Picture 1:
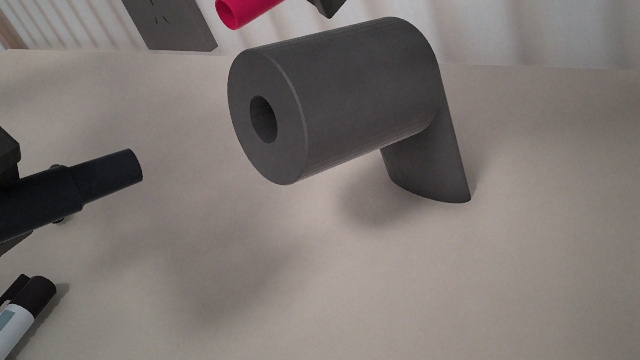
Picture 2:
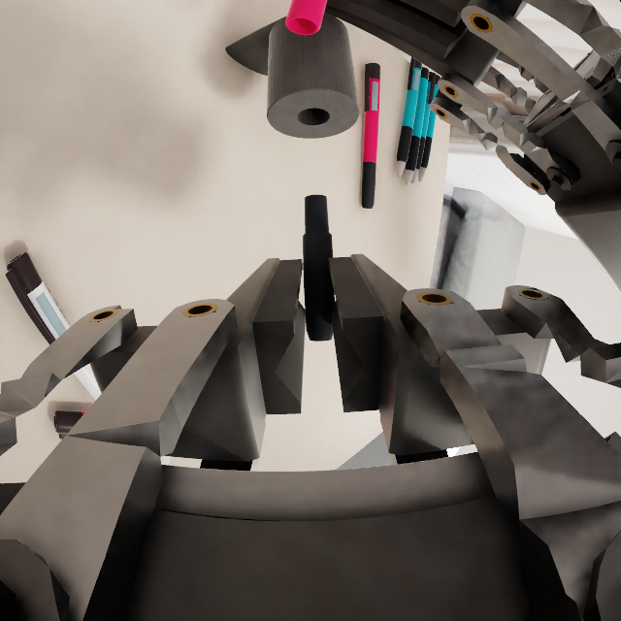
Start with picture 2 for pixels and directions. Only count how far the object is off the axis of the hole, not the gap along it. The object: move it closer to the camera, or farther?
Closer
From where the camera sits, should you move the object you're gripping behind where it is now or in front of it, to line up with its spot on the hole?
In front
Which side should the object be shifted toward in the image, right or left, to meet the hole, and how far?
Right, 0.6 mm
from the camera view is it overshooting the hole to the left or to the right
to the left
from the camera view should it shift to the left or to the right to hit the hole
to the right
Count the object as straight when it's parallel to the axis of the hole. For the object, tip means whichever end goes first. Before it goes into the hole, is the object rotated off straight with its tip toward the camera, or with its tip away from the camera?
It's rotated with its tip toward the camera.
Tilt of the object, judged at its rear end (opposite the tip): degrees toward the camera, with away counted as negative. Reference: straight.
-2°
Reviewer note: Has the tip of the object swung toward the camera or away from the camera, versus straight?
The tip has swung 2° toward the camera.
